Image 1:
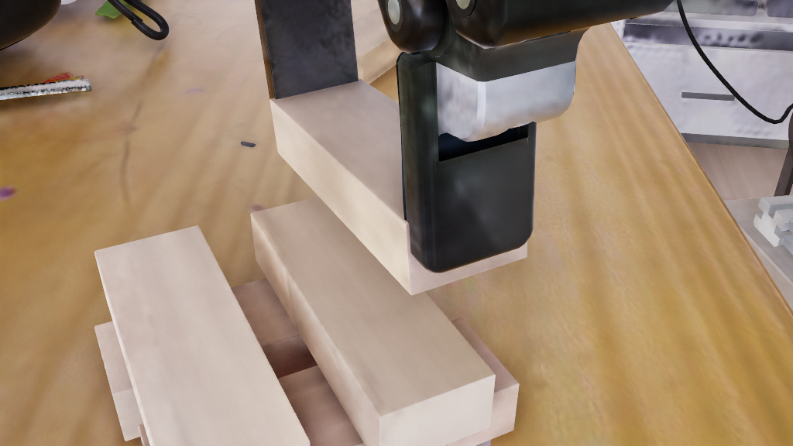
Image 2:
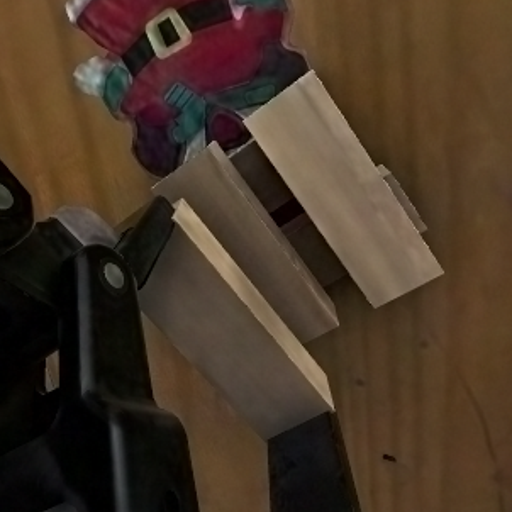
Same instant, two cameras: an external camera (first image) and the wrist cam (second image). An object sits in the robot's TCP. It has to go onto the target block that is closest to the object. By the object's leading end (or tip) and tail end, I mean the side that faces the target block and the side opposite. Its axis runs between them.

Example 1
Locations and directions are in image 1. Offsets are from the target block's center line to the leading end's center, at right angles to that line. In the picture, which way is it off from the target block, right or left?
right

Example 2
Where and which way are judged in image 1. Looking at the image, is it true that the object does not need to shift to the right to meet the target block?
Yes

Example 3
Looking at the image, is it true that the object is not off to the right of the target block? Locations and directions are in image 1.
No

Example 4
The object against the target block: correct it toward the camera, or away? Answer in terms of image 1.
toward the camera

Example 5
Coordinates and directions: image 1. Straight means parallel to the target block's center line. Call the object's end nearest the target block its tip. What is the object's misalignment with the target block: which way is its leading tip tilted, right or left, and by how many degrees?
Right, 4 degrees

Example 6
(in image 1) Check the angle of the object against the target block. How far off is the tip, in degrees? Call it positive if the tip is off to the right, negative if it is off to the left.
+4°

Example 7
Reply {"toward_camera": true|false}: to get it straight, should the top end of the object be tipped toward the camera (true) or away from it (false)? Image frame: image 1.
{"toward_camera": true}

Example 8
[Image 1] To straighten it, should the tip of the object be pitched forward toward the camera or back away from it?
The tip should be pitched back away from the camera.
